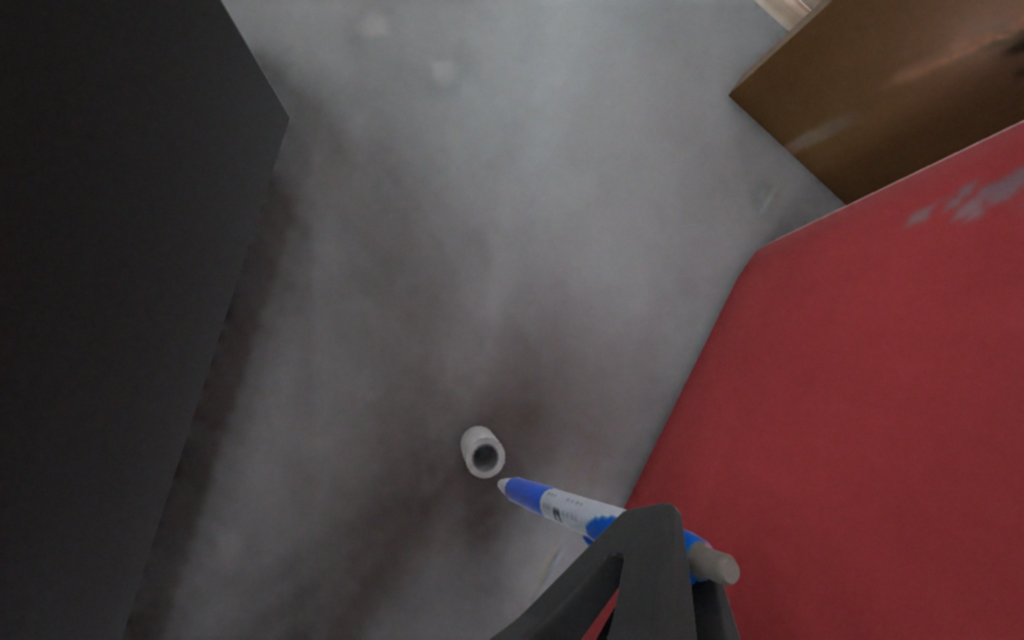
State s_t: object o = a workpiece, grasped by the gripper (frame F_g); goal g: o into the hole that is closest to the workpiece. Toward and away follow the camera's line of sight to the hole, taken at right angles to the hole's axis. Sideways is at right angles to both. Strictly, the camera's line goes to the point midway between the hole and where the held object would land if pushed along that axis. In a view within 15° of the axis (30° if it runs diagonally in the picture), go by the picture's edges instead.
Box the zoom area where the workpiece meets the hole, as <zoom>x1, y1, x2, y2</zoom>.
<zoom>440, 430, 550, 540</zoom>
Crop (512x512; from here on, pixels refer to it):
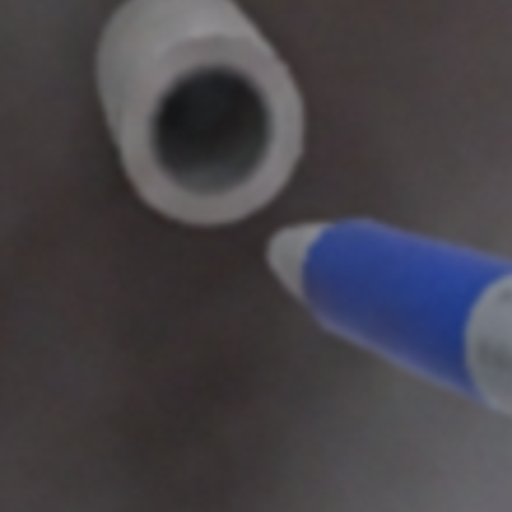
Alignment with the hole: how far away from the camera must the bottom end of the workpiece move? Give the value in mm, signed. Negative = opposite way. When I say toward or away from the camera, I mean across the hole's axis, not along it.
-8.2
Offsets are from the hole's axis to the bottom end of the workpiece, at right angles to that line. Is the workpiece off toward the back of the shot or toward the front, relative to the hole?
Toward the back
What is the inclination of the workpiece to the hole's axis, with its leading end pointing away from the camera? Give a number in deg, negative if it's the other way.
4
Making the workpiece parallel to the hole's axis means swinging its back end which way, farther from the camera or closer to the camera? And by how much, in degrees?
farther, 4°
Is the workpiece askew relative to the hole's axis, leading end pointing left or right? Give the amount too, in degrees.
left, 11°
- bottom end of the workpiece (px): [287, 251]
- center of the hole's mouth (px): [211, 128]
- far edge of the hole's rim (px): [238, 178]
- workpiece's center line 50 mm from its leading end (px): [470, 324]
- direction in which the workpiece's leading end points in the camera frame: [-0.31, 0.24, 0.92]
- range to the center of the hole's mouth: 23.7 cm
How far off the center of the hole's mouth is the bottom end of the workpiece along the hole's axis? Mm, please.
Unclear when looking along the axis: roughly 10 to 35 mm. A look from the side would settle it.
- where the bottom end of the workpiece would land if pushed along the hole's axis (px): [252, 187]
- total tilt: 12°
